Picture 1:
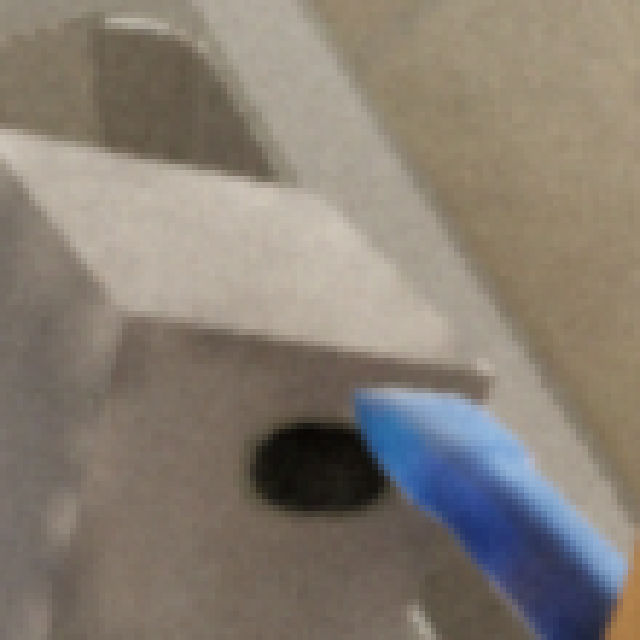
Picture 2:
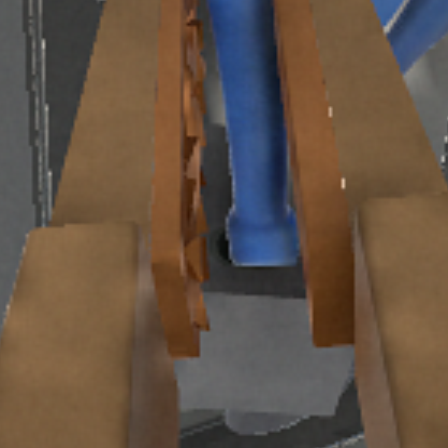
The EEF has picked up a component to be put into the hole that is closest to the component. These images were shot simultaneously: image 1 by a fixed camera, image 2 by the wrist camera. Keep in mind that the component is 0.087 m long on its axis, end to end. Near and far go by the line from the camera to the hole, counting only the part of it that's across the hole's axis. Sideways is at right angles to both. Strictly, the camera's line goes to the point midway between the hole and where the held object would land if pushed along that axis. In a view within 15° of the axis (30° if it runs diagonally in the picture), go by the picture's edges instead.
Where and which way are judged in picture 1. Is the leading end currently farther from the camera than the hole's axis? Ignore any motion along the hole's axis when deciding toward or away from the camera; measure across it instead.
No

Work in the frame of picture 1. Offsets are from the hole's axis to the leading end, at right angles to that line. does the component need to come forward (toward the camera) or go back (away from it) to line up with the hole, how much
back, 4.7 mm

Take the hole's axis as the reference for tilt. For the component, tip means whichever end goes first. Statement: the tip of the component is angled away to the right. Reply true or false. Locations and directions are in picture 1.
false

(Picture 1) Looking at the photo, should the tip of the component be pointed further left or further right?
It should be pointed further right.

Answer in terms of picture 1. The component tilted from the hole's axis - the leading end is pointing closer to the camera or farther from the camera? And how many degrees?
Closer, 13°

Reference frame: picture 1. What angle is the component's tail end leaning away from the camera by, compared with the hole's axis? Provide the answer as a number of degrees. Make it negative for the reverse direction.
+13

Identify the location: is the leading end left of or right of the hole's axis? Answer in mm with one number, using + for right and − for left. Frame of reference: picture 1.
+5.9

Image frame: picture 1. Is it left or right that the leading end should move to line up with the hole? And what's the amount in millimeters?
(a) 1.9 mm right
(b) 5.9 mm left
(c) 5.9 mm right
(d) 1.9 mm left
b

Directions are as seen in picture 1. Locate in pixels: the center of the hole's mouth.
[322, 469]

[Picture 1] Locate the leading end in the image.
[399, 398]

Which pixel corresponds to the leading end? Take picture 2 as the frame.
[266, 264]

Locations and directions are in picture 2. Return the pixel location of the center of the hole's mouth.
[252, 245]

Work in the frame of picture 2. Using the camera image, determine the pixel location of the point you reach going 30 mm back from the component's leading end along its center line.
[244, 67]

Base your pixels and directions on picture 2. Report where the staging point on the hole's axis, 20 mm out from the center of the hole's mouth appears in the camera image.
[272, 144]

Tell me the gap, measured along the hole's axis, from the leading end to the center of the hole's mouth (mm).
7.2 mm

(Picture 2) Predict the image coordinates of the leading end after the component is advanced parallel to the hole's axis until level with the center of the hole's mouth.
[258, 298]

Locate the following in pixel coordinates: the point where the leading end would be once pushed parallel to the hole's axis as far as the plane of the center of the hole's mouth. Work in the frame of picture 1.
[350, 345]

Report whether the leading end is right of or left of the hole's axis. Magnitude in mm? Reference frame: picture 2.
Right, 2.3 mm

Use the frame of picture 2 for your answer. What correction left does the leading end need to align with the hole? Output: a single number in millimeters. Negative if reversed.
+2.3
